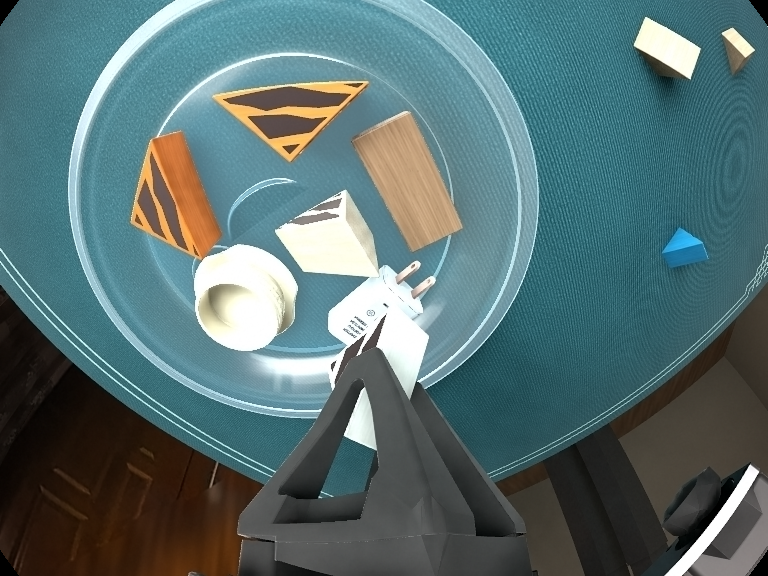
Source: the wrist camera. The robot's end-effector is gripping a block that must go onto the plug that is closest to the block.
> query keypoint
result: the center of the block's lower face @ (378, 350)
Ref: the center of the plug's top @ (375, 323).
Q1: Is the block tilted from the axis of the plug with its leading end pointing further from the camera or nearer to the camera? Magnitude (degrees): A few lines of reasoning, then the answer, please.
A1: Leading end at (378, 350)
10 mm back along its center line: (385, 363)
If it were straight, that would be at (380, 366)
The difference has a component of 1.4 px nearer to the camera
At about 1.56 px/mm, that's 1.4 / 1.56 = 0.9 mm
Its rear end leans asin(0.9 / 10) = 5° that way, so its leading end points further from the camera
Answer: 5° further
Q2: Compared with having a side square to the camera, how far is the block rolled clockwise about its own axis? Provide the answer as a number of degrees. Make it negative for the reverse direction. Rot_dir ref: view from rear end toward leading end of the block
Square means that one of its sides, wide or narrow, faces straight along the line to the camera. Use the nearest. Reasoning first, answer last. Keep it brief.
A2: Across its leading end, its midline runs from (346, 378) to (412, 320)
Square to the camera, that would run from (337, 368) to (419, 331)
So it's rolled about 22° anticlockwise
Answer: -22
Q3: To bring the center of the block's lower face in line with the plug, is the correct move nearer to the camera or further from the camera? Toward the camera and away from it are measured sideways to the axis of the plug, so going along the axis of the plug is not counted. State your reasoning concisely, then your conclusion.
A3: Leading end at (378, 350), plug at (375, 323)
Gap along the axis ≈ 21.4 mm
Pushed straight on, it lands at (375, 321)
Its miss has a component of 2.7 px nearer to the camera
Scale that way ≈ 1.51 px/mm
Offset = 2.7 / 1.51 = 1.8 mm
Answer: further
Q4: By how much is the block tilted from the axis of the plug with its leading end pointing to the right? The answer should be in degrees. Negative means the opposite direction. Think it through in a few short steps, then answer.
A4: Leading end at (378, 350)
10 mm back along its center line: (385, 363)
If it were straight, that would be at (380, 366)
The difference has a component of 4.8 px to the right
At about 2.31 px/mm, that's 4.8 / 2.31 = 2.1 mm
Its rear end leans asin(2.1 / 10) = 12° that way, so its leading end points to the left
Answer: -12
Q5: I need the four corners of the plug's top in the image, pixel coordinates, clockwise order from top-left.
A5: (328, 333), (390, 283), (423, 313), (363, 357)
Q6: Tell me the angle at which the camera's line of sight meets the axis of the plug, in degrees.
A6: 39
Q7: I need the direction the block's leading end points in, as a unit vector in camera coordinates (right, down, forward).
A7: [-0.29, -0.43, 0.86]
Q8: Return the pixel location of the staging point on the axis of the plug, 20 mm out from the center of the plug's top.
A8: (378, 350)
